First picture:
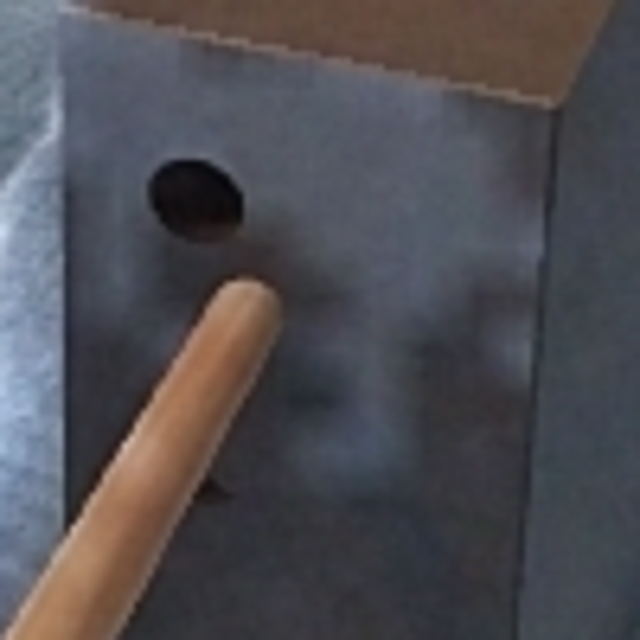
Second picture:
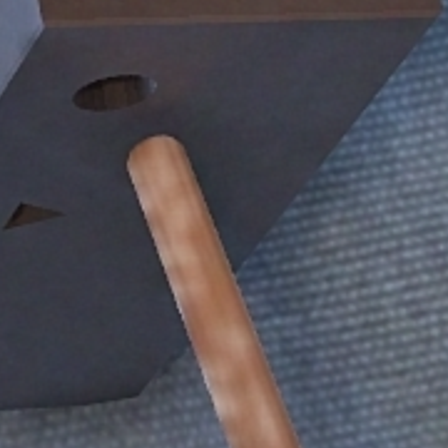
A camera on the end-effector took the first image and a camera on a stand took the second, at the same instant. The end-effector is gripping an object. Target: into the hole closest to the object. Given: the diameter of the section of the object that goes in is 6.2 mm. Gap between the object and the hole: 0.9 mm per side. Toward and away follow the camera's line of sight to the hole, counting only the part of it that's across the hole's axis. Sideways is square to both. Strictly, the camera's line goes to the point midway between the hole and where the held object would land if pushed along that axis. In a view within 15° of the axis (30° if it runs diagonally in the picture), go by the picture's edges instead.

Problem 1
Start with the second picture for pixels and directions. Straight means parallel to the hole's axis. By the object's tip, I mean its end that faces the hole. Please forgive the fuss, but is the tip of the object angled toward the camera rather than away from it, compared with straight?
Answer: No
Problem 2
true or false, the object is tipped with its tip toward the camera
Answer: false
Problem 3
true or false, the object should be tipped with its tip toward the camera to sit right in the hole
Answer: true
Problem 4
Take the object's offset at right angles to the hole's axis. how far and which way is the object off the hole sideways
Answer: 3 mm right
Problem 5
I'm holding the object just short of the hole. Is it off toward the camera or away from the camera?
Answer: It's off away from the camera.
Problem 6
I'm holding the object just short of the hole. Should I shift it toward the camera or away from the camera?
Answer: I should shift it toward the camera.
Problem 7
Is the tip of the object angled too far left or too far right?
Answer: Too far left
